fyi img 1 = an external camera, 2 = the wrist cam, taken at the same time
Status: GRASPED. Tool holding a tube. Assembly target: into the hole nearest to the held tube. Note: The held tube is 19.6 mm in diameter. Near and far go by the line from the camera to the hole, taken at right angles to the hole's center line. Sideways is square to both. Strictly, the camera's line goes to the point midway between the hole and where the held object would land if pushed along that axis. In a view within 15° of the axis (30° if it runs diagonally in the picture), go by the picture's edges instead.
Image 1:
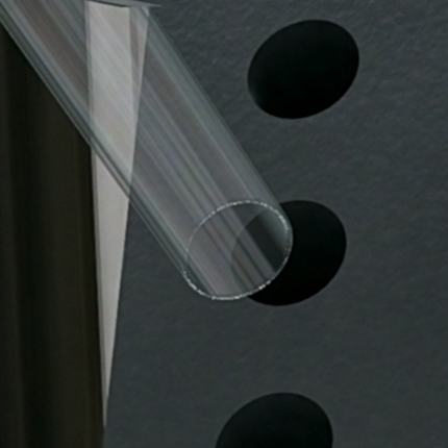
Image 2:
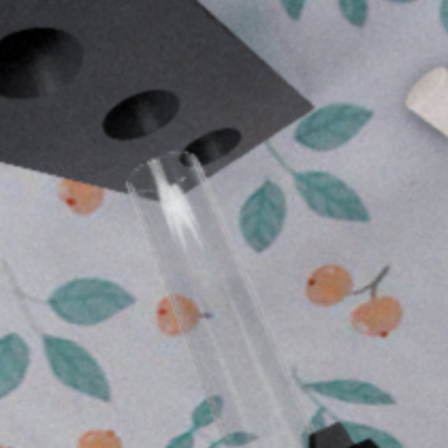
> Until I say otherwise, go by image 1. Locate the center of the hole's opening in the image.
(288,252)
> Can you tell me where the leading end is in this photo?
(237,249)
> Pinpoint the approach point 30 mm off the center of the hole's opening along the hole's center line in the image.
(229,161)
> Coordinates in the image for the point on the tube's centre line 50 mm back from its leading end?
(125,85)
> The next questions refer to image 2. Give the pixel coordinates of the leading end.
(162,172)
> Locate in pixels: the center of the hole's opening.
(141,116)
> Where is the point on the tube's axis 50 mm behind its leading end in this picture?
(236,355)
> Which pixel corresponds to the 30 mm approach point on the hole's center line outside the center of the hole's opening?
(186,217)
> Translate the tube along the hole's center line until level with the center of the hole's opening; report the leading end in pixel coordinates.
(144,131)
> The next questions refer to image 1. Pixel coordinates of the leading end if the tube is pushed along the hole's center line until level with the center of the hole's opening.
(263,288)
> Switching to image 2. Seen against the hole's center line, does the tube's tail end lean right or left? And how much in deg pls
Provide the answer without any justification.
left, 1°
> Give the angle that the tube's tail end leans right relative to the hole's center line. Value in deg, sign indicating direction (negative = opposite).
-1
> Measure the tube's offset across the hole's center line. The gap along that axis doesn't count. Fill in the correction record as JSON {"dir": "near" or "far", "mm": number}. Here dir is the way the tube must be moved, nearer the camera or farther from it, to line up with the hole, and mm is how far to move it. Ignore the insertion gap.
{"dir": "near", "mm": 7.6}
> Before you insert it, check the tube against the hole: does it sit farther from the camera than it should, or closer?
Farther
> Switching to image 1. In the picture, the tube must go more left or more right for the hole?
More right
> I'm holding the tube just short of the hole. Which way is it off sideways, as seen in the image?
Left.
